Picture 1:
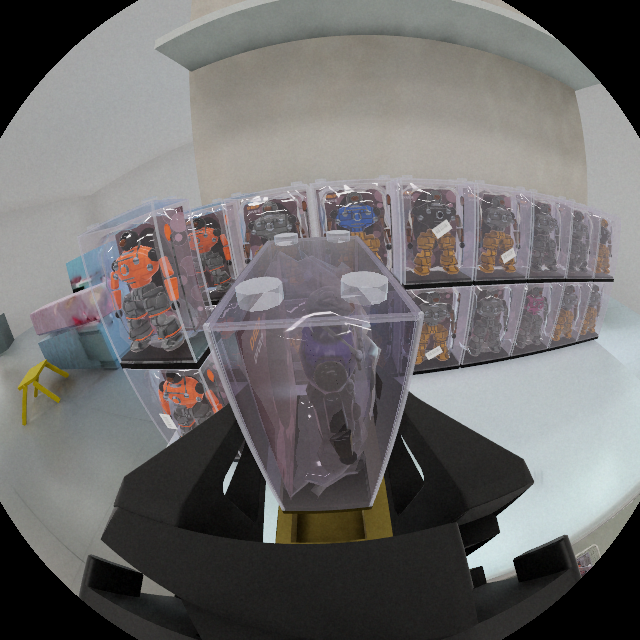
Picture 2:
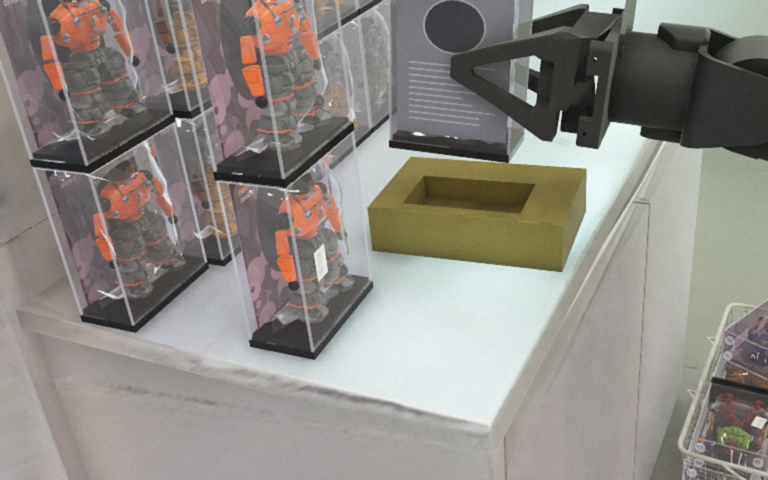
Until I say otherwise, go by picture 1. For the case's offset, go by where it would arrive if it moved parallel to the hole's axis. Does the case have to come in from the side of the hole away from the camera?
Yes
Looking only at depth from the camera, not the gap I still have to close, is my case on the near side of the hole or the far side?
It's on the far side.
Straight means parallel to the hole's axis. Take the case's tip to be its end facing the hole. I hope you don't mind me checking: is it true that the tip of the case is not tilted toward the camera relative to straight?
Yes
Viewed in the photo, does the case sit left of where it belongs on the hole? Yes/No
No
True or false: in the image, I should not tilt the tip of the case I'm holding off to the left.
True
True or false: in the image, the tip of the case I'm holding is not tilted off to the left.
False
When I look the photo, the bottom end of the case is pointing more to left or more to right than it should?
left
